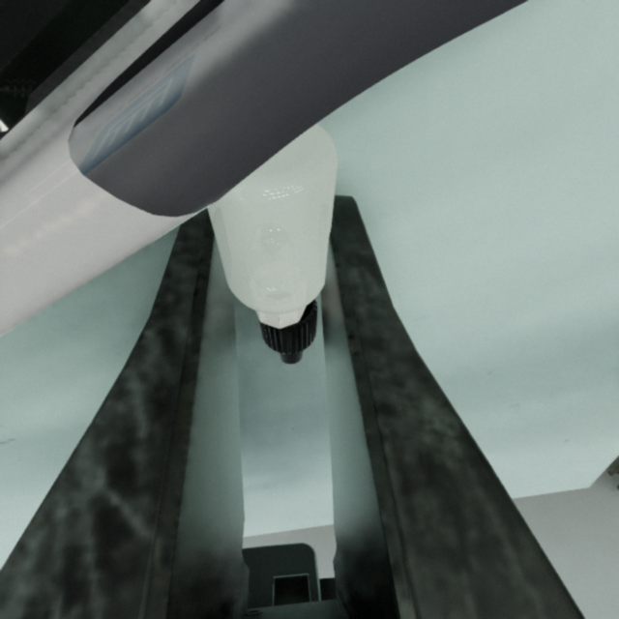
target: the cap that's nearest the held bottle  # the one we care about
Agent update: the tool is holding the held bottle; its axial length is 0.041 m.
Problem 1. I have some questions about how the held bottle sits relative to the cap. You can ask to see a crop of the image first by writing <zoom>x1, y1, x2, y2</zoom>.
<zoom>140, 140, 450, 450</zoom>
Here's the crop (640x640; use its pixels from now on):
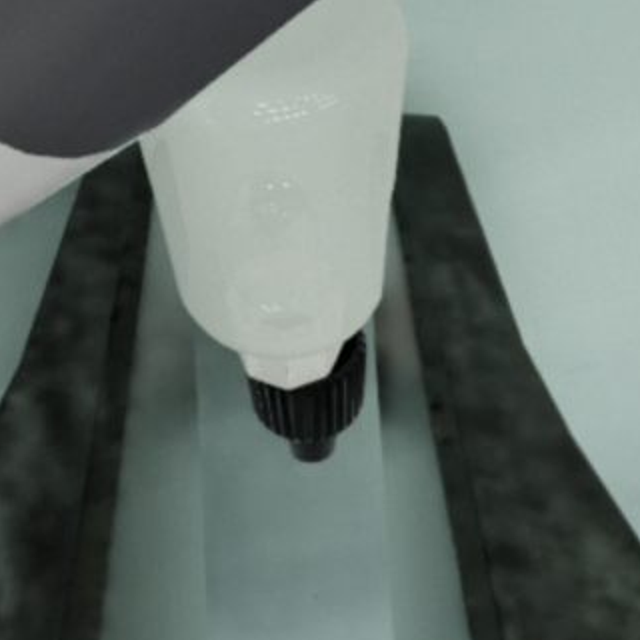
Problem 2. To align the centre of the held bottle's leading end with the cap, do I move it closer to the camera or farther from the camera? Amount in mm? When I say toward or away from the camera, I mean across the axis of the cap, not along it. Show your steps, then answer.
Leading end at x=289, y=343, cap at x=303, y=339
Gap along the axis ≈ 8.4 mm
Pushed straight in, it lands at x=294, y=390
Its miss has a component of 49.7 px closer to the camera
Scale that way ≈ 5.97 px/mm
Offset = 49.7 / 5.97 = 8.3 mm
Final answer: Farther, 8.3 mm
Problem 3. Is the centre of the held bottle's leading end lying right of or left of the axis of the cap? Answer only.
Left
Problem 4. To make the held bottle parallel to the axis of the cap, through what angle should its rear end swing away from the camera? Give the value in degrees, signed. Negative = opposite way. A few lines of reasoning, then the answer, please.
If it were straight, the held bottle would be seen about 43° from end-on
It's seen about 34° from end-on
Its rear end leans 43 - 34 = 9° closer to the camera, so its leading end points farther from the camera
Final answer: +9
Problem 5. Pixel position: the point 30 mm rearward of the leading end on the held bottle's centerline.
x=271, y=135
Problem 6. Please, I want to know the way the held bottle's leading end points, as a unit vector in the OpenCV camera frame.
[-0.02, 0.55, 0.83]
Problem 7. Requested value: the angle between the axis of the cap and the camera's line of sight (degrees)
43°
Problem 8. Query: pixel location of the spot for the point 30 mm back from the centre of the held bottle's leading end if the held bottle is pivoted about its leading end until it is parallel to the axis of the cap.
x=264, y=101
